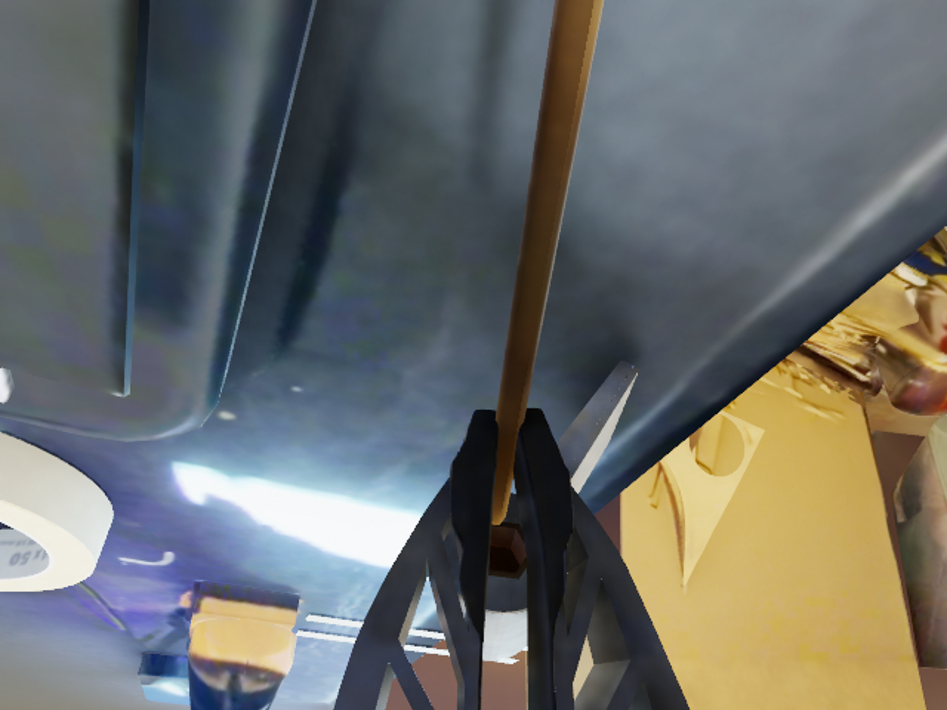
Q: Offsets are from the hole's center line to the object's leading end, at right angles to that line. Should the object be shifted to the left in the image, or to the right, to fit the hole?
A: It should be shifted to the right.
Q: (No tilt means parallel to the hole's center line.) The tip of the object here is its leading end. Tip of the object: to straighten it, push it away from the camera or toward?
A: Away
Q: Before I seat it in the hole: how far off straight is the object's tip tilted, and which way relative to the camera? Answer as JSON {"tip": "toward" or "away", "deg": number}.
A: {"tip": "toward", "deg": 7}
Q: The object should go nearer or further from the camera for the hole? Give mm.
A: Nearer, 5.3 mm.
